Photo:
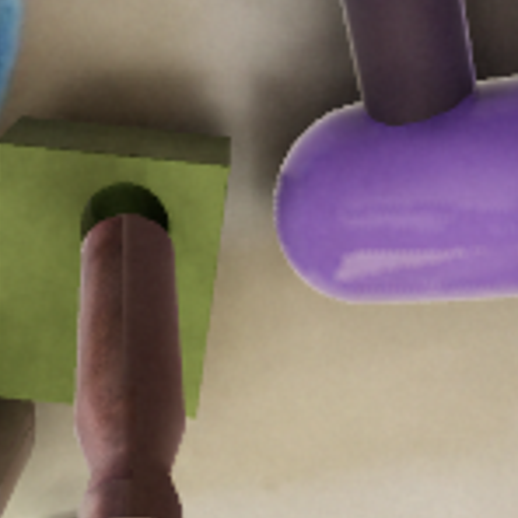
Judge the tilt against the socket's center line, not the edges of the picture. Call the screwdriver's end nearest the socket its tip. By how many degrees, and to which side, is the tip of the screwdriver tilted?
10.4° to the left
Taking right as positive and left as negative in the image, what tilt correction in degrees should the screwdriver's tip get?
10.4°
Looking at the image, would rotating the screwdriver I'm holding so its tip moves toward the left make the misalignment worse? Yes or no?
Yes
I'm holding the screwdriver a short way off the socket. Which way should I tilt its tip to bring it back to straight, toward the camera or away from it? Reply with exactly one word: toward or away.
away
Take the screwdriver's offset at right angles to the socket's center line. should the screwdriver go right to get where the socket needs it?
no
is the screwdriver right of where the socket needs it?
yes
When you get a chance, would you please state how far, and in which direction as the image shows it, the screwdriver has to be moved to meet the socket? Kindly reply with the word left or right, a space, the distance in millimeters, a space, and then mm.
left 2 mm
